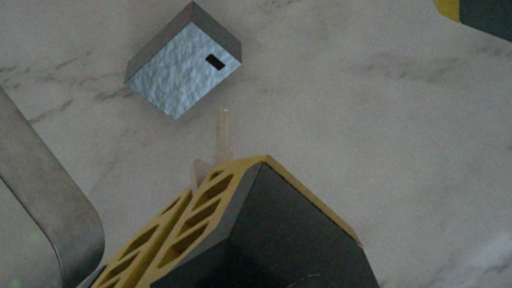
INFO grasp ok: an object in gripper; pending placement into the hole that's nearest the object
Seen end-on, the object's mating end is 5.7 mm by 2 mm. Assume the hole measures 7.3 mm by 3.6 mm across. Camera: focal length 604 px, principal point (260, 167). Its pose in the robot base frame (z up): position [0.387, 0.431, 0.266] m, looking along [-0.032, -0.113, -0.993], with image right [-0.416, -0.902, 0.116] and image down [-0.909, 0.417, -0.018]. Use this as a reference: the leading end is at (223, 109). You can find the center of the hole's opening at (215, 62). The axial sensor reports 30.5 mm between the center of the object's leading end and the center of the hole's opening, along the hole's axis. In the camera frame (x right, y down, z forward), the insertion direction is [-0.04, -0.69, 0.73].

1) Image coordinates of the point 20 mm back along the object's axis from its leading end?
(224, 151)

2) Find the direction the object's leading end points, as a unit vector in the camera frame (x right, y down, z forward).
[-0.06, -0.68, 0.74]

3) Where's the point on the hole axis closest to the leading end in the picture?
(213, 115)

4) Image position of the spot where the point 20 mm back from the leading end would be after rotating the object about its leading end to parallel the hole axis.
(222, 151)

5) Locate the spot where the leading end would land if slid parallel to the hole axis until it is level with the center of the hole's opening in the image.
(223, 56)

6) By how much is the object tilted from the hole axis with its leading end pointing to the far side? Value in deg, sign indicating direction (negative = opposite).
1

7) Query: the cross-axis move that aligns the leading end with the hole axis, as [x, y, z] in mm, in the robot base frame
[-0.4, 3.4, -1.9]

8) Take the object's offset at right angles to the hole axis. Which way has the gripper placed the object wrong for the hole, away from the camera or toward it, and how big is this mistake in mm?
Toward the camera, 3 mm.

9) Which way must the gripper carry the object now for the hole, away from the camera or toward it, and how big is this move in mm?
Away from the camera, 3 mm.

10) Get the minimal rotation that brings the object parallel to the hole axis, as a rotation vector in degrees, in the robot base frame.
[-1, 0, -1]

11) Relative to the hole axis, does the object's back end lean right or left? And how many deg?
Right, 1 degree

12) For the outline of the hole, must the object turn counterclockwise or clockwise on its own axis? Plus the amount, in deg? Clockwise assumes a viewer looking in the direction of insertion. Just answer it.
Clockwise, 2 degrees

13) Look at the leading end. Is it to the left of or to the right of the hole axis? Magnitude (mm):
Right, 3 mm

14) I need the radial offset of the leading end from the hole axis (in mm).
4 mm
